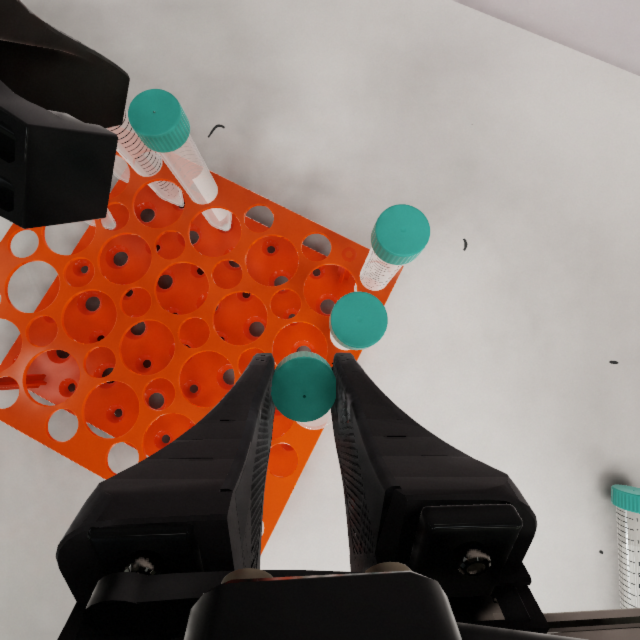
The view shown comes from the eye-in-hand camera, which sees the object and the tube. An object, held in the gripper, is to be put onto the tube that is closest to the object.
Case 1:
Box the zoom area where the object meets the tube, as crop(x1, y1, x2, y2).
crop(200, 280, 370, 450)
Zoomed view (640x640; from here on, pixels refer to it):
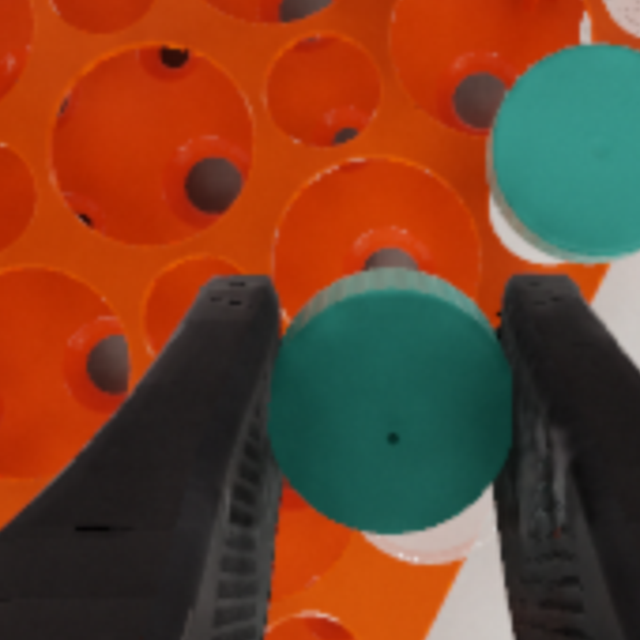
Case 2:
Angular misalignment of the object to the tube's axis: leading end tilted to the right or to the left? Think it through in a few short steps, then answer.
Leading end at [389, 384]
10 mm back along its center line: [392, 412]
If it were straight, that would be at [385, 388]
The difference has a component of 7.5 px to the right
At about 11.98 px/mm, that's 7.5 / 11.98 = 0.6 mm
Its tail end leans asin(0.6 / 10) = 3° that way, so its leading end points to the left
Answer: left
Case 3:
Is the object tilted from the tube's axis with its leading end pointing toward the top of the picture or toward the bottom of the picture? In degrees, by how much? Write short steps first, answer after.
Leading end at [389, 384]
10 mm back along its center line: [392, 412]
If it were straight, that would be at [385, 388]
The difference has a component of 24.2 px toward the bottom of the picture
At about 12.18 px/mm, that's 24.2 / 12.18 = 2.0 mm
Its tail end leans asin(2.0 / 10) = 12° that way, so its leading end points toward the top of the picture
Answer: 12° up
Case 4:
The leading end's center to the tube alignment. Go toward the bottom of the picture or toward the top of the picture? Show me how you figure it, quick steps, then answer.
Leading end at [389, 384], tube at [429, 472]
Gap along the axis ≈ 4.8 mm
Pushed straight on, it lands at [392, 382]
Its miss has a component of 90.2 px toward the top of the picture
Scale that way ≈ 10.83 px/mm
Offset = 90.2 / 10.83 = 8.3 mm
Answer: down
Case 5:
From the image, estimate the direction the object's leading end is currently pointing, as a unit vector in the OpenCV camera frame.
[-0.07, -0.06, 1.00]
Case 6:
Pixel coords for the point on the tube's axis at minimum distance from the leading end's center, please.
[428, 478]
